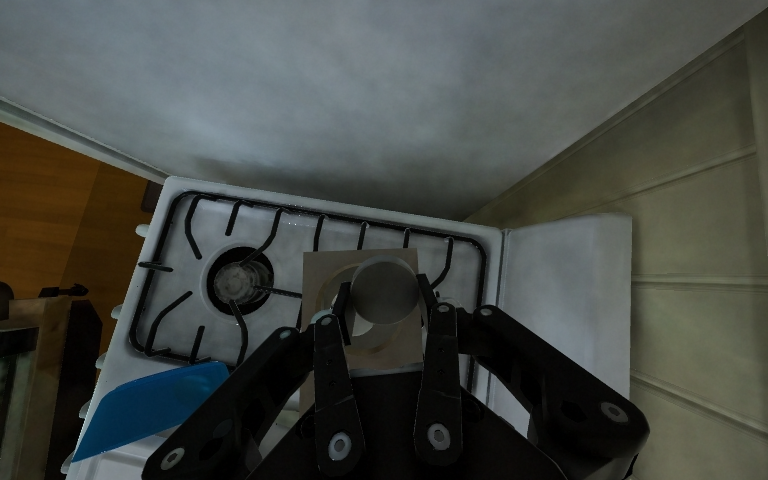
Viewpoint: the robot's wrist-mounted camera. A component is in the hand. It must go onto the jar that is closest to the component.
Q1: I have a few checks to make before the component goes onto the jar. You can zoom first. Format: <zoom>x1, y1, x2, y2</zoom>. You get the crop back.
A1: <zoom>270, 210, 430, 370</zoom>
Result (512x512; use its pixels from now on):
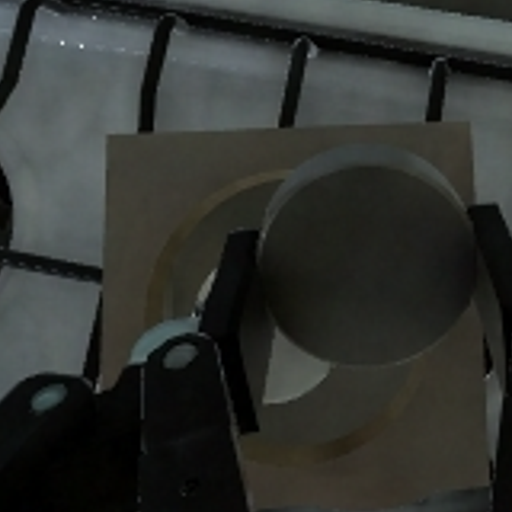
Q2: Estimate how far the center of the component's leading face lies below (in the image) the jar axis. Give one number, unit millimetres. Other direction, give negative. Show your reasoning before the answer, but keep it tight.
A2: Leading end at (365, 242), jar at (267, 324)
Gap along the axis ≈ 32.8 mm
Pushed straight on, it lands at (368, 235)
Its miss has a component of 89.0 px toward the top of the picture
Scale that way ≈ 3.98 px/mm
Offset = 89.0 / 3.98 = 22.4 mm
=> -22.4
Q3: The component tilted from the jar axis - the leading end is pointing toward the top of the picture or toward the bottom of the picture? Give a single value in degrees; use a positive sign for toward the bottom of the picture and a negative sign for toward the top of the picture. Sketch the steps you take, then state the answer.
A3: Leading end at (365, 242)
10 mm back along its center line: (367, 262)
If it were straight, that would be at (364, 245)
The difference has a component of 17.1 px toward the bottom of the picture
At about 5.07 px/mm, that's 17.1 / 5.07 = 3.4 mm
Its tail end leans asin(3.4 / 10) = 20° that way, so its leading end points toward the top of the picture
=> -20
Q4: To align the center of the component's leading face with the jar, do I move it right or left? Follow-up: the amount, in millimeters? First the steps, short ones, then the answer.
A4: Leading end at (365, 242), jar at (267, 324)
Gap along the axis ≈ 32.8 mm
Pushed straight on, it lands at (368, 235)
Its miss has a component of 99.5 px right
Scale that way ≈ 3.87 px/mm
Offset = 99.5 / 3.87 = 25.7 mm
=> left, 25.7 mm
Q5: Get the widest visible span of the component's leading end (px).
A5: 207 px
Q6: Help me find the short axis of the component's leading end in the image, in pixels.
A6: 193 px
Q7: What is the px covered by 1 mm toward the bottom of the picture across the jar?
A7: 4.0
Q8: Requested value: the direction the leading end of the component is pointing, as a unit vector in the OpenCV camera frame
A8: [-0.03, -0.20, 0.98]
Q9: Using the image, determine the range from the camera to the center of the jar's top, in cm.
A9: 19.5 cm
